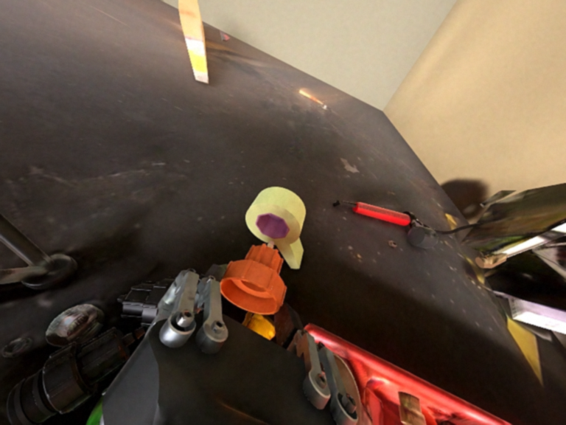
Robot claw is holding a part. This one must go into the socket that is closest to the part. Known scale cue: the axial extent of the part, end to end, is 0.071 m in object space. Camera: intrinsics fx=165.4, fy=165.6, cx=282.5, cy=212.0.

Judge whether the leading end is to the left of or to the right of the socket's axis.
Right
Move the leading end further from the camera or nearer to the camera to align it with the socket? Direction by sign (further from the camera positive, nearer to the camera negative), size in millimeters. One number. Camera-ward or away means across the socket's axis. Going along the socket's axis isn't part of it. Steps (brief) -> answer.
Leading end at [271, 242], socket at [272, 226]
Gap along the axis ≈ 18.5 mm
Pushed straight in, it lands at [276, 231]
Its miss has a component of 2.9 px further from the camera
Scale that way ≈ 0.49 px/mm
Offset = 2.9 / 0.49 = 5.9 mm
Answer: -5.9
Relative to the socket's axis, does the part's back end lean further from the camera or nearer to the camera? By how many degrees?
Nearer, 4 degrees
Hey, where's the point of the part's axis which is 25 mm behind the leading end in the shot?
[265, 258]
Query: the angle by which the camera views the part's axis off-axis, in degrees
50 degrees
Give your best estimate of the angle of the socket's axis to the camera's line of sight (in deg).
49 degrees
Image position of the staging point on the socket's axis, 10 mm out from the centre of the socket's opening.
[269, 232]
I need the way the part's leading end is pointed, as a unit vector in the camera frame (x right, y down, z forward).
[0.26, -0.57, 0.78]
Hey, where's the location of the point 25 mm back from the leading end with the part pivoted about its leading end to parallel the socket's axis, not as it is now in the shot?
[264, 259]
